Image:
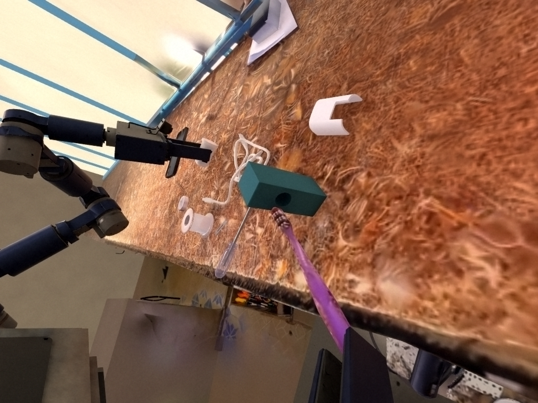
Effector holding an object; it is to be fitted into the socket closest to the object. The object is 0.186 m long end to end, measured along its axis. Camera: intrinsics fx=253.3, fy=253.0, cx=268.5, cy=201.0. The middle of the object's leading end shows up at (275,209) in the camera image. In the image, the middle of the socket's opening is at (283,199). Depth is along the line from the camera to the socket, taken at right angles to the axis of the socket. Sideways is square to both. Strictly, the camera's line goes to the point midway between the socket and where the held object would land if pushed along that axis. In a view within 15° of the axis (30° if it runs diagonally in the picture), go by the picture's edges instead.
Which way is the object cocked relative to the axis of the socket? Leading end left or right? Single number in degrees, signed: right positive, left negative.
-1
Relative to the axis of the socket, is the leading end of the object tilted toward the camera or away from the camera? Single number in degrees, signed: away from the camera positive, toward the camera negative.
0
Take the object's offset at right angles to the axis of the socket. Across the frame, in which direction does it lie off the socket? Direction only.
left
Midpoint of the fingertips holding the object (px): (351,355)
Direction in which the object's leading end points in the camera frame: [-0.33, -0.61, 0.72]
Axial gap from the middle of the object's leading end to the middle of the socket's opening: 8.3 mm
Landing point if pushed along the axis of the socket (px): (272,204)
